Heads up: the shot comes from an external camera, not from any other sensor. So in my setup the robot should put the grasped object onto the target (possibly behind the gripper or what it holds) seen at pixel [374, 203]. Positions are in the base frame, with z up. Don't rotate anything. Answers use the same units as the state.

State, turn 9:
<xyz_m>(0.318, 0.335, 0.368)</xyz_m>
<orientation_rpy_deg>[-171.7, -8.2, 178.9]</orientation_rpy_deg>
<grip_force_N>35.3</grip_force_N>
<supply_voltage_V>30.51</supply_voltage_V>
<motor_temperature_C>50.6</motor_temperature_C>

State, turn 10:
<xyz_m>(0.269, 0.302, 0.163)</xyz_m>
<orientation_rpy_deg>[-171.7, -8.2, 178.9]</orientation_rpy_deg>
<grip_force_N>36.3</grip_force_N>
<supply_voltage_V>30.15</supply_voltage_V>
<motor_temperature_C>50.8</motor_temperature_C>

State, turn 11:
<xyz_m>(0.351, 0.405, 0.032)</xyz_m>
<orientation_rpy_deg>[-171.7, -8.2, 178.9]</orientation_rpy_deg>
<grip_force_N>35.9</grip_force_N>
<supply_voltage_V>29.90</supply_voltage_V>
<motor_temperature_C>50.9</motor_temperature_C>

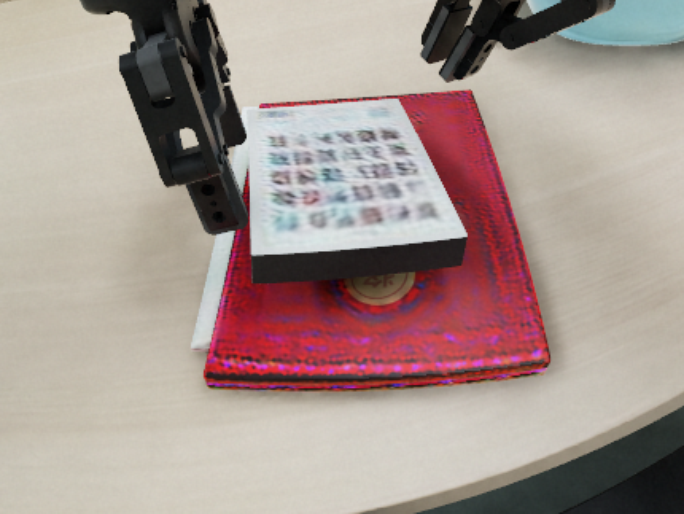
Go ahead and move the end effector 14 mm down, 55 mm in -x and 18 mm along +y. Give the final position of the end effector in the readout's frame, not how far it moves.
(0.296, 0.423, 0.018)
